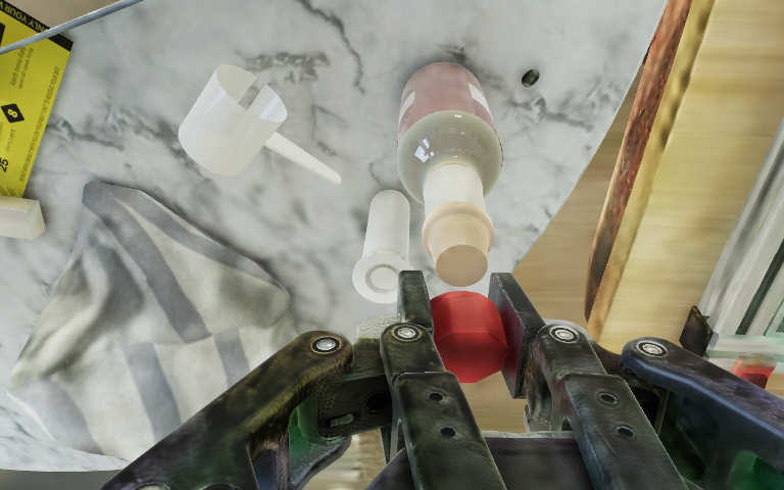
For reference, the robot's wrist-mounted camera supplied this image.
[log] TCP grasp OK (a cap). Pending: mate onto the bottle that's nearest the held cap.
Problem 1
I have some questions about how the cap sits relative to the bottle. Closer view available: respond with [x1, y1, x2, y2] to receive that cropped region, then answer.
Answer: [380, 220, 590, 430]
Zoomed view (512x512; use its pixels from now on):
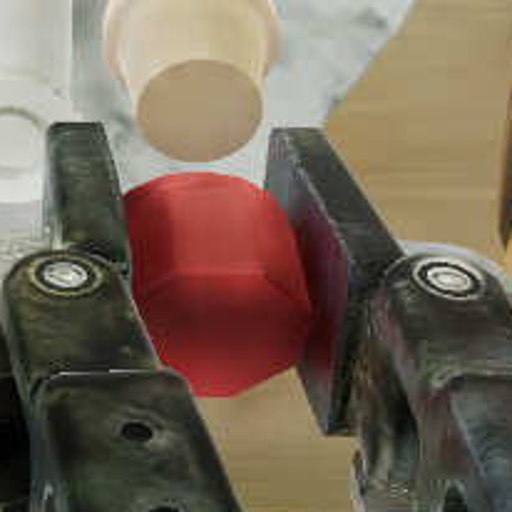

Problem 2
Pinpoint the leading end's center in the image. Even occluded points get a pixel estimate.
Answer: (189, 239)

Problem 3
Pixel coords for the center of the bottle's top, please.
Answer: (199, 113)

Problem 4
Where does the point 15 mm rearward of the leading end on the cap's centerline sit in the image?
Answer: (206, 340)

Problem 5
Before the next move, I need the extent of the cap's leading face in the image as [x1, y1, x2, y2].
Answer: [92, 170, 286, 301]

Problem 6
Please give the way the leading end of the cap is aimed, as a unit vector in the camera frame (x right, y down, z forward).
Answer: [-0.03, -0.66, 0.75]

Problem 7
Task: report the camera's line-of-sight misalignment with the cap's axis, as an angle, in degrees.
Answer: 50 deg

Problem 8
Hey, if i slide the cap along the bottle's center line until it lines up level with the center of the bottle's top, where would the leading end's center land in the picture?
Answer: (177, 115)

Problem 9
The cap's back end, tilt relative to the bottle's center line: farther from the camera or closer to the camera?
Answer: farther

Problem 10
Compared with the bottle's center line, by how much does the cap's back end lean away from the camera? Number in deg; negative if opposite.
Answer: 9

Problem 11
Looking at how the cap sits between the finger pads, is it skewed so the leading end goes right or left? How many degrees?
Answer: 0 deg

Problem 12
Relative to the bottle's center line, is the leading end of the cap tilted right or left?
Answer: left

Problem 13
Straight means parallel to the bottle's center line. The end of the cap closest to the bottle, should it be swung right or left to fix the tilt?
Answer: It should be swung right.

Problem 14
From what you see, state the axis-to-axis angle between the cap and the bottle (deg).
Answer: 9 deg
